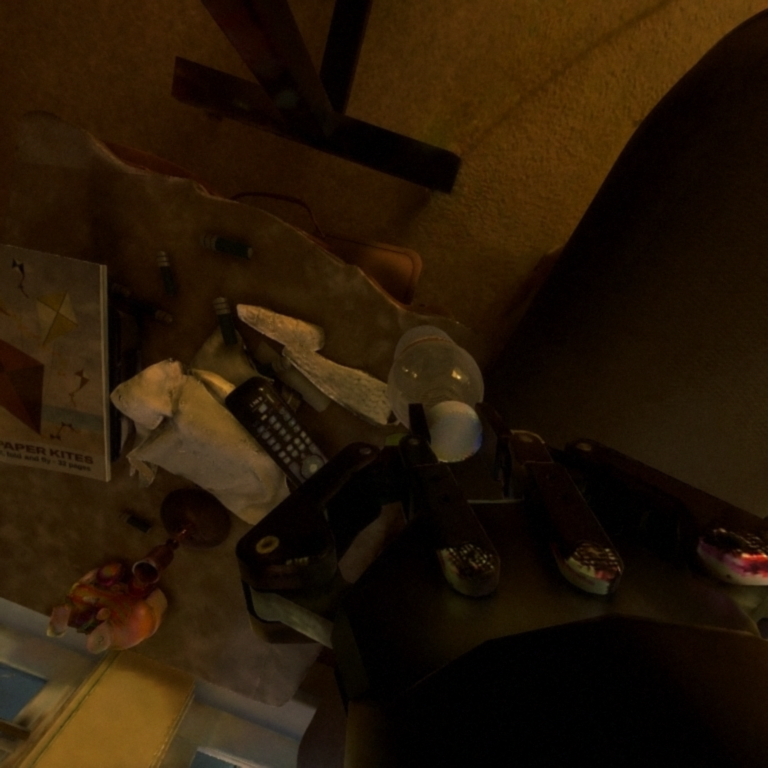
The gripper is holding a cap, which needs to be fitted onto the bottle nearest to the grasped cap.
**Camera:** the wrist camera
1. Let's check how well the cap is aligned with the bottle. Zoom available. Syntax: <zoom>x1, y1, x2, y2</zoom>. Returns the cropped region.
<zoom>400, 360, 500, 460</zoom>
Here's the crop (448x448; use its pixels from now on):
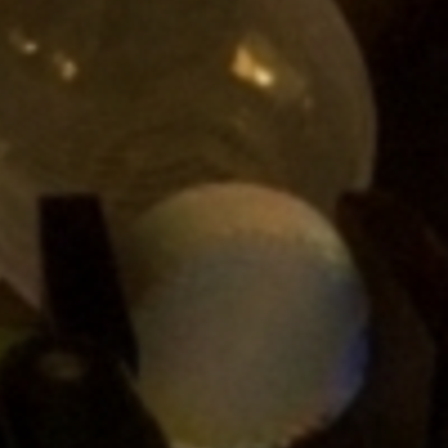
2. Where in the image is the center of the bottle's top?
(185,237)
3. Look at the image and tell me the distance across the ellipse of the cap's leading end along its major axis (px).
266 px
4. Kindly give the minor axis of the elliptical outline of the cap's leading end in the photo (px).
225 px
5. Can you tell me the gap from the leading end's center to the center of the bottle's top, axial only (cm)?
2.00 cm
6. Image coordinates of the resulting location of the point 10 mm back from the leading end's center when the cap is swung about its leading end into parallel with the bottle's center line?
(234,336)
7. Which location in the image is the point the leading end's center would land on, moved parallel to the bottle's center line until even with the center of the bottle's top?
(202,237)
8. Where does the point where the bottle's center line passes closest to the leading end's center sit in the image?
(203,299)
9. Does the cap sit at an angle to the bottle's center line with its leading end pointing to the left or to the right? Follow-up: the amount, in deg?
left, 1°
